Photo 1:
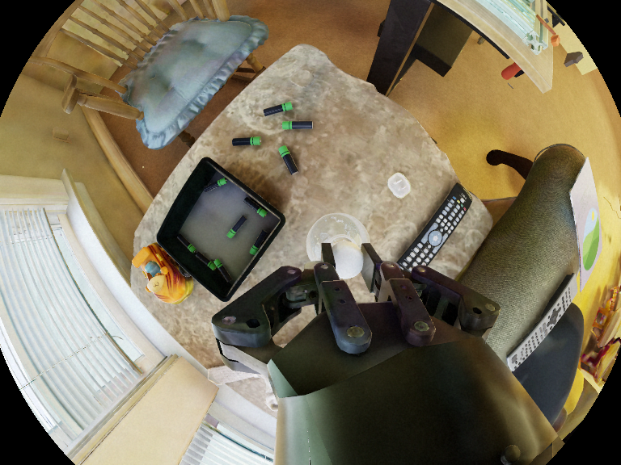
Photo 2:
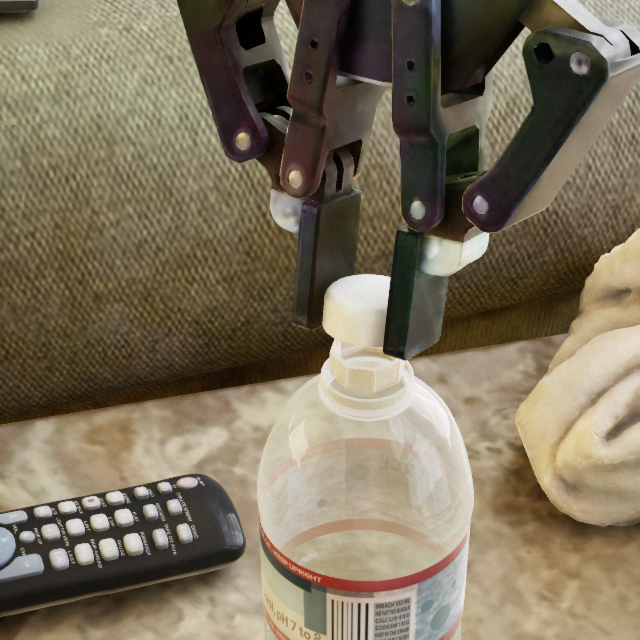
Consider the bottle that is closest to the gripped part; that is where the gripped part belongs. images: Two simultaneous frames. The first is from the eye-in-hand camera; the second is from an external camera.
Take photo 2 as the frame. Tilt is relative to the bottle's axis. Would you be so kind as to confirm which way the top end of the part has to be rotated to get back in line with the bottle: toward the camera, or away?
Toward
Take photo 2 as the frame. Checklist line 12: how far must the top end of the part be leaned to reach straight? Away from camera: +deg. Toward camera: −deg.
-11°
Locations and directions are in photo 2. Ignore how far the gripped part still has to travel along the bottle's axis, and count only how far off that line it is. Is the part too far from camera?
Yes
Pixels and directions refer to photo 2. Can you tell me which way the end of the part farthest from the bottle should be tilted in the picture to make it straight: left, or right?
Left
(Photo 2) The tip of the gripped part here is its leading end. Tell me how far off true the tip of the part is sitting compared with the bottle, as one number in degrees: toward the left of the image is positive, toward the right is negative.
2°
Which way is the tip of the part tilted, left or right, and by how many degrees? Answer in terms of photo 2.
Left, 2 degrees
